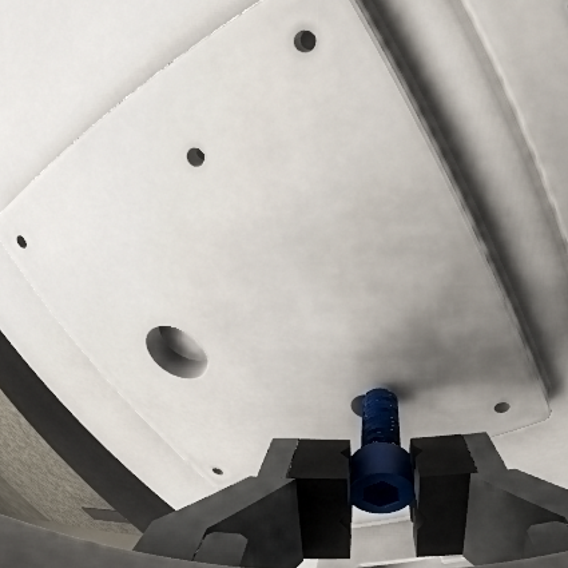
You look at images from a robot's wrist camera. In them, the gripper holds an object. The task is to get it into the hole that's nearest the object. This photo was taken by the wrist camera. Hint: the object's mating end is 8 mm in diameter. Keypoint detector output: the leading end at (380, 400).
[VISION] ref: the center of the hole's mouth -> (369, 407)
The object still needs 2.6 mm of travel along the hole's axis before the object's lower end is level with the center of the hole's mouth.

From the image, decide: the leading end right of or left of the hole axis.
Right

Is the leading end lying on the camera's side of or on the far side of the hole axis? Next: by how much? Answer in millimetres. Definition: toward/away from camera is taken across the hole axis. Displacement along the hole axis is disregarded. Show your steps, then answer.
Leading end at (380, 400), hole at (369, 407)
Gap along the axis ≈ 2.6 mm
Pushed straight in, it lands at (381, 392)
Its miss has a component of 16.2 px towards the camera
Scale that way ≈ 2.81 px/mm
Offset = 16.2 / 2.81 = 5.8 mm
So: Camera's side, 5.8 mm

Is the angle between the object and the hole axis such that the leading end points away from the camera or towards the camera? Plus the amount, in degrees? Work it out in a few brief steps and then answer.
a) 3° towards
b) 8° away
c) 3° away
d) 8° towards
If it were straight, the object would be seen about 47° from end-on
It's seen about 39° from end-on
Its rear end leans 47 - 39 = 8° towards the camera, so its leading end points away from the camera
So: b

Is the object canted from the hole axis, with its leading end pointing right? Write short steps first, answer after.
Leading end at (380, 400)
20 mm back along its center line: (381, 463)
If it were straight, that would be at (370, 471)
The difference has a component of 9.0 px right
At about 5.08 px/mm, that's 9.0 / 5.08 = 1.8 mm
Its rear end leans asin(1.8 / 20) = 5° that way, so its leading end points left
So: No

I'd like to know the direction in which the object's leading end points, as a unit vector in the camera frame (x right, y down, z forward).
[0.03, -0.32, 0.95]

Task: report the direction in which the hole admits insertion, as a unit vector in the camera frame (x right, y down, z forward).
[0.13, -0.44, 0.89]

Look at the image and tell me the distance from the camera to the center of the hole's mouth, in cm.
11.7 cm

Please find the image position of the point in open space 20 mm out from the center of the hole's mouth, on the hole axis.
(359, 474)

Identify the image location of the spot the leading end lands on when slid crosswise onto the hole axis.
(368, 415)
